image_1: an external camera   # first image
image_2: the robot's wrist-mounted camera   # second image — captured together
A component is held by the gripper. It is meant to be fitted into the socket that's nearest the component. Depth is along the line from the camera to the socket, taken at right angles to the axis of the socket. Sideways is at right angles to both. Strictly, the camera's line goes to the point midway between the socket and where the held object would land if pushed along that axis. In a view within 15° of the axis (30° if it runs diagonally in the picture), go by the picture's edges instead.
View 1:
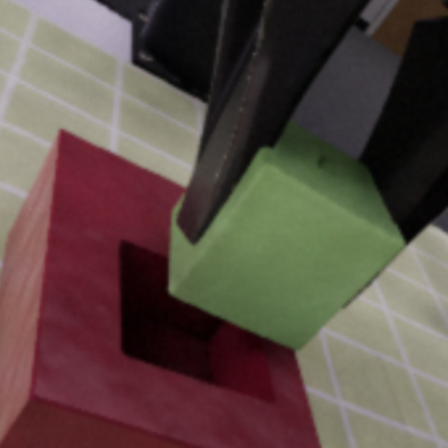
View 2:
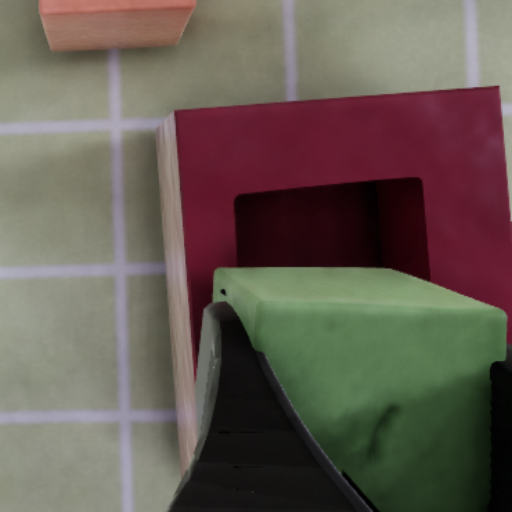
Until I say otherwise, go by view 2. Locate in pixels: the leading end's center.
(300, 354)

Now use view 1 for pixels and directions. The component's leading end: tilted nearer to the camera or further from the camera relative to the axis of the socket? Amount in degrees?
0°

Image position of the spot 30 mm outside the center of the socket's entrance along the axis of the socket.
(277, 220)

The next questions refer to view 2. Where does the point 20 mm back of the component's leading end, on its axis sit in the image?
(341, 386)

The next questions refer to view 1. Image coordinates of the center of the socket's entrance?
(195, 319)

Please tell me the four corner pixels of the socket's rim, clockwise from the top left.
(119, 236), (252, 292), (279, 409), (120, 353)

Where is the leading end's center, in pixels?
(233, 278)

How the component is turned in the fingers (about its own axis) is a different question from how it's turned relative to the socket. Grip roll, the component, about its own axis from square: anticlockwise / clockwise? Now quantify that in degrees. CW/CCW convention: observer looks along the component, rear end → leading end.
1° clockwise

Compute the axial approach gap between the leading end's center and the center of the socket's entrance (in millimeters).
4.8

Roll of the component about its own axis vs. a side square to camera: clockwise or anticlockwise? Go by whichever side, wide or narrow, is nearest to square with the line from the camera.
Anticlockwise

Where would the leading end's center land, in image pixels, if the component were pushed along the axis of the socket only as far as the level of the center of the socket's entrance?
(221, 292)

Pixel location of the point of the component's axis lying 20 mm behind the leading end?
(284, 216)

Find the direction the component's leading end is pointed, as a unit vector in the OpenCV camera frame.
[-0.48, 0.63, 0.61]

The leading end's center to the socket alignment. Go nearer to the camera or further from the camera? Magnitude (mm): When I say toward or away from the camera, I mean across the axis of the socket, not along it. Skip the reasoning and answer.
16.7 mm nearer

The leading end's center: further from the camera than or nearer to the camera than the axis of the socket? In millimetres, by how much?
16.7 mm further

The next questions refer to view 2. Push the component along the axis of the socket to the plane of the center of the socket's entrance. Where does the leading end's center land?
(293, 348)

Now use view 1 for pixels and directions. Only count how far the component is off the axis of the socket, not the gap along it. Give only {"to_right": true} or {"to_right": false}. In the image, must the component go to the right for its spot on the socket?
{"to_right": false}

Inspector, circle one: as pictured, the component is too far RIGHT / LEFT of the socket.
Right

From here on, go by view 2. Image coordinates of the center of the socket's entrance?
(333, 276)

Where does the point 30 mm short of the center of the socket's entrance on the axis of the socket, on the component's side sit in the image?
(406, 302)

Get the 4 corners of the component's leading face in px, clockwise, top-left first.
(212, 262), (395, 268), (390, 449), (207, 440)

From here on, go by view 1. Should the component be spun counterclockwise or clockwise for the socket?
Counterclockwise

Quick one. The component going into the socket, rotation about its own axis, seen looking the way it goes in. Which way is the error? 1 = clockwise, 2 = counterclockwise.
1
